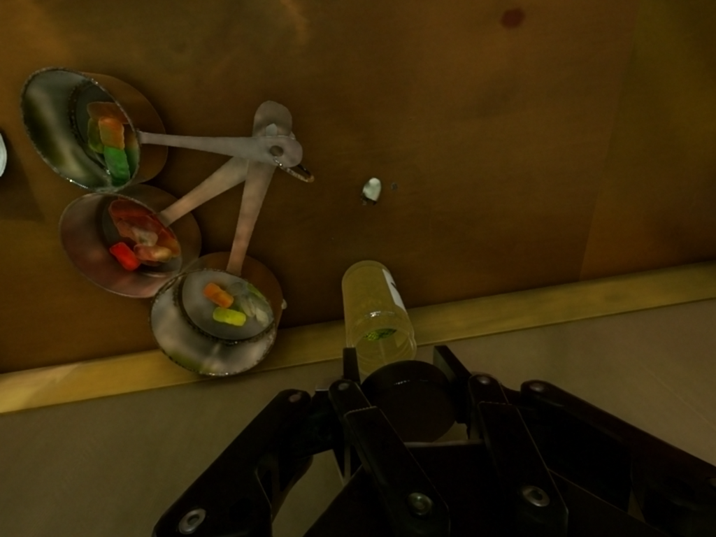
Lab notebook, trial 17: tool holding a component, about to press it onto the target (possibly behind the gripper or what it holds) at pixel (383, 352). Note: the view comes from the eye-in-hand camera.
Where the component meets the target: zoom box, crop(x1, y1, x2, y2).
crop(330, 280, 520, 470)
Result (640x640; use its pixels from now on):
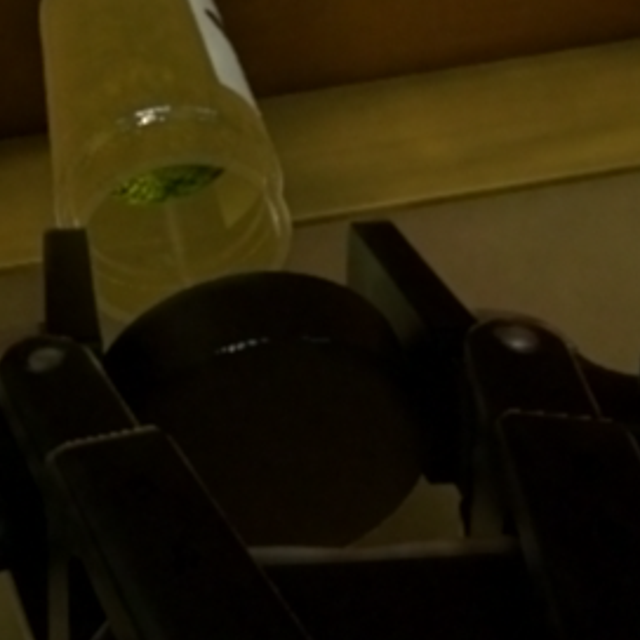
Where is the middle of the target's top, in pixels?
(180, 245)
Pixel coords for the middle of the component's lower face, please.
(246, 391)
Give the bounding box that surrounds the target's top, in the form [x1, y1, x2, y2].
[68, 153, 291, 329]
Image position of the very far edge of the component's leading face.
(271, 491)
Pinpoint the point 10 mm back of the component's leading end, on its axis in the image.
(263, 453)
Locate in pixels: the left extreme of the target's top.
(71, 272)
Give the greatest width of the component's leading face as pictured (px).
318
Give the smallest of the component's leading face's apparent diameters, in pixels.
221
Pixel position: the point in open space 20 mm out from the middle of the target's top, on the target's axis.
(202, 334)
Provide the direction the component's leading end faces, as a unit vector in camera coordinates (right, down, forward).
[-0.09, -0.43, 0.90]
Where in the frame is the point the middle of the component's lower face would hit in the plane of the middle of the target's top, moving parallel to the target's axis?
(201, 226)
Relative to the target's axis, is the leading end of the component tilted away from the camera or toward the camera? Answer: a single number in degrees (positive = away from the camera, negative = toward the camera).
0
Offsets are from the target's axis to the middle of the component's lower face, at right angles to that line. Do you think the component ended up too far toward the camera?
Yes
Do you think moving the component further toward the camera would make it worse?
Yes
